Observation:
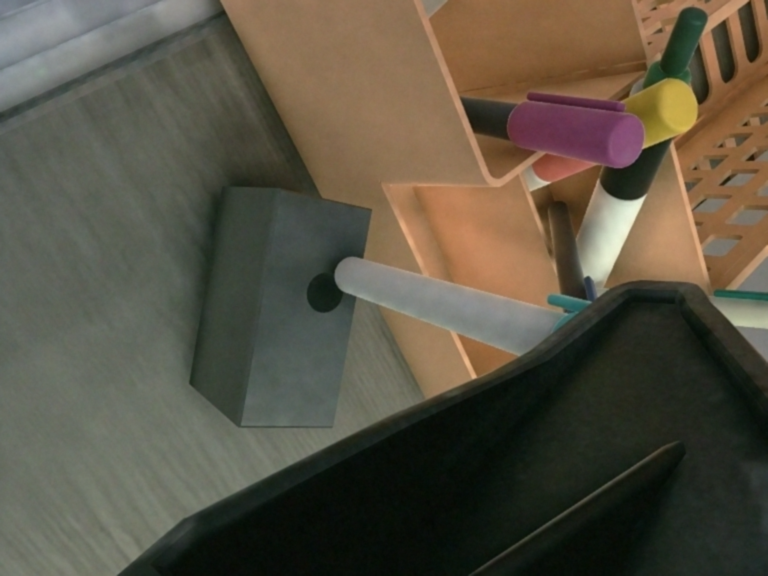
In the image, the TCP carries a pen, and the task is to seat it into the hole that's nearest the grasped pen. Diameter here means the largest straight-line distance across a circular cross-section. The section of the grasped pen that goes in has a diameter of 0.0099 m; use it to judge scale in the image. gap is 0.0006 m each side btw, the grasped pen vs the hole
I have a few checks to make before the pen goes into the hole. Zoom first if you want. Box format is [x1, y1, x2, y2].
[280, 170, 420, 310]
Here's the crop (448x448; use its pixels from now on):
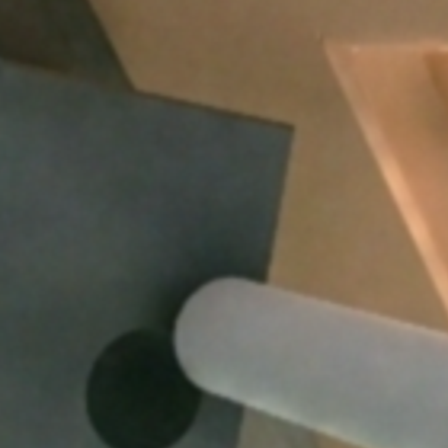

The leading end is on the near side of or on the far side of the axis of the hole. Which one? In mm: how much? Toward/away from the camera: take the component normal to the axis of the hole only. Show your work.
Leading end at (220, 333), hole at (144, 392)
Gap along the axis ≈ 2.3 mm
Pushed straight in, it lands at (207, 330)
Its miss has a component of 43.5 px to the far side
Scale that way ≈ 10.07 px/mm
Offset = 43.5 / 10.07 = 4.3 mm
Answer: far side, 4.3 mm

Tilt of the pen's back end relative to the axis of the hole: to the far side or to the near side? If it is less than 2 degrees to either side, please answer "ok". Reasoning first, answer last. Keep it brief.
If it were straight, the pen would be seen about 31° from end-on
It's seen about 30° from end-on
Its back end leans 31 - 30 = 1° to the near side, so its leading end points to the far side
Answer: ok

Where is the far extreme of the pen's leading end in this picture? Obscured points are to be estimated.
(268, 347)

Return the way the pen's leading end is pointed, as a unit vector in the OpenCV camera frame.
[-0.52, -0.17, 0.84]
